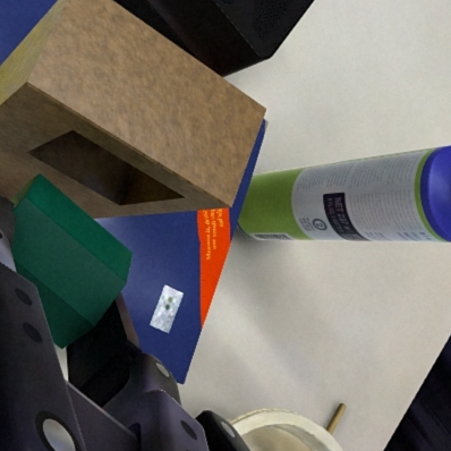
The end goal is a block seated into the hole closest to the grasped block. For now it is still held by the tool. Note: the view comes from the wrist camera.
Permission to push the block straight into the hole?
Not yet. Tilt the block's rear end 14° right, pivoting on its leading end. Roll it 8° clockwise, as seen from its rear end. Shift the block 3.6 mm to the near side. Then push it straight in.

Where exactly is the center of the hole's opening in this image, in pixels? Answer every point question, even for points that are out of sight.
[99, 173]

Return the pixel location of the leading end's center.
[80, 215]

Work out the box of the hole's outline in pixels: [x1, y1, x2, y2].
[25, 129, 185, 205]

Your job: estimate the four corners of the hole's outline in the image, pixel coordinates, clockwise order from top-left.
[25, 152], [72, 129], [185, 197], [119, 205]

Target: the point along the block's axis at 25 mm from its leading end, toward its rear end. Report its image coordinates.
[33, 274]

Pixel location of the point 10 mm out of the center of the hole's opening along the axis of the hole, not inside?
[88, 200]

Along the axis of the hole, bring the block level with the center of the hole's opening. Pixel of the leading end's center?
[97, 175]
